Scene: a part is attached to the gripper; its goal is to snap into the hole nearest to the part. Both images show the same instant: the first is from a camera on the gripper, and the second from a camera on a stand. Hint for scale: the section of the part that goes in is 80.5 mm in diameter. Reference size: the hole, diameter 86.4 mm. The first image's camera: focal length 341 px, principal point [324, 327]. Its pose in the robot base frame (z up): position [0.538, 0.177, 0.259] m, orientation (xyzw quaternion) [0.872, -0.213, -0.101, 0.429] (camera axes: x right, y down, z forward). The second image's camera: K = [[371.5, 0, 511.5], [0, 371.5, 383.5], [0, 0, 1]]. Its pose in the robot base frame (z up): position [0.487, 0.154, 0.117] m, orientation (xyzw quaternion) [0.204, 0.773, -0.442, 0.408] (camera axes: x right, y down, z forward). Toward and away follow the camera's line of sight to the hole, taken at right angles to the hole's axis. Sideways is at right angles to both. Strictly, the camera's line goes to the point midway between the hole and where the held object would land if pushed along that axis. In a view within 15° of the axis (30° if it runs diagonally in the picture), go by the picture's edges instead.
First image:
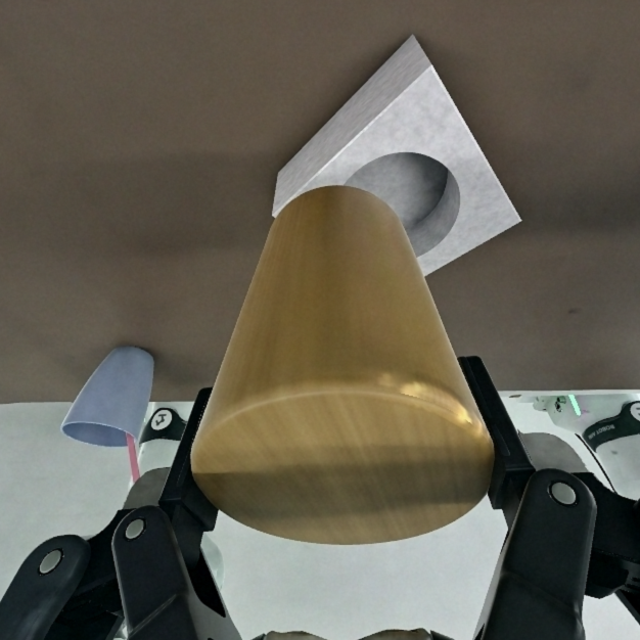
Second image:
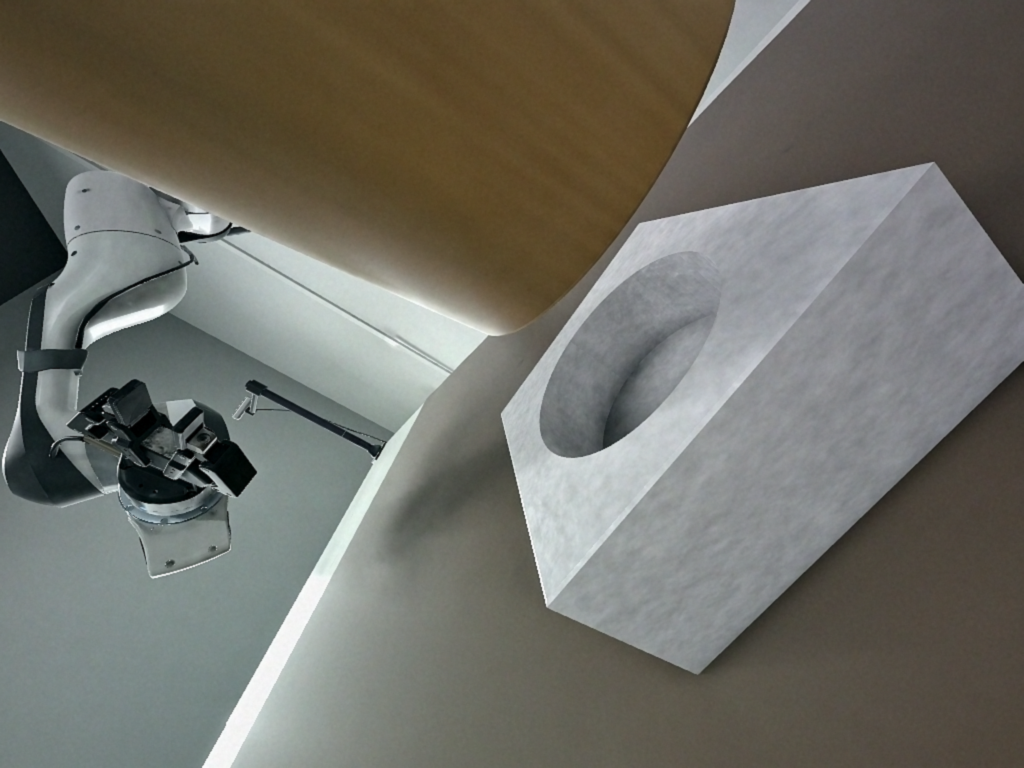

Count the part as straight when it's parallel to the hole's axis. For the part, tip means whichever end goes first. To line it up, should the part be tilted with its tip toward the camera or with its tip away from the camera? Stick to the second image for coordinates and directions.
Tilt it 11.9° with its tip toward the camera.
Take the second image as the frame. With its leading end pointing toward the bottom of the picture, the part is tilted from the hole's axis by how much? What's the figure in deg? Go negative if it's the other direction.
-6.5
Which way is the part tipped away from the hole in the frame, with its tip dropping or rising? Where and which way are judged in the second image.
rising
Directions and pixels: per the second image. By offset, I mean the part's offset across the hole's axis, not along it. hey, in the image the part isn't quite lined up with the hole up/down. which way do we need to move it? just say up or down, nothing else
down
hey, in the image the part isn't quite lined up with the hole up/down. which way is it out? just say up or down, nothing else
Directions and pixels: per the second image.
up
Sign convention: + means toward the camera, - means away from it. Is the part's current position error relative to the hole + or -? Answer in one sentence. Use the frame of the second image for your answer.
The error is +.
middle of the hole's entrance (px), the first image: [395, 216]
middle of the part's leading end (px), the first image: [336, 258]
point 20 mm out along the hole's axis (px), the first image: [399, 234]
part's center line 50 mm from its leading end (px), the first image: [337, 309]
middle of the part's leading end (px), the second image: [560, 172]
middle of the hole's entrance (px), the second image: [611, 351]
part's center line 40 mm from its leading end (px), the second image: [384, 45]
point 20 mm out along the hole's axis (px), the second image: [569, 320]
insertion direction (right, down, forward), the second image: [0.81, 0.52, 0.28]
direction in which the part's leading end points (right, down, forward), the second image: [0.85, 0.33, 0.42]
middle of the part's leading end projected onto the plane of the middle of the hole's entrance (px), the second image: [717, 309]
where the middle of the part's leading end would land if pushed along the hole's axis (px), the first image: [334, 204]
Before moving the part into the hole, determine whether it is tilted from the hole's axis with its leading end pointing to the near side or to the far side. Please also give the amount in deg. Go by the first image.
far side, 13.5°
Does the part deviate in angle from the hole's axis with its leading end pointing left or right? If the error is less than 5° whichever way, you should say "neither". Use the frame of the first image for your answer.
neither
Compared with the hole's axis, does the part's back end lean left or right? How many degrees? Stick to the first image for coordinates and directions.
right, 1.3°
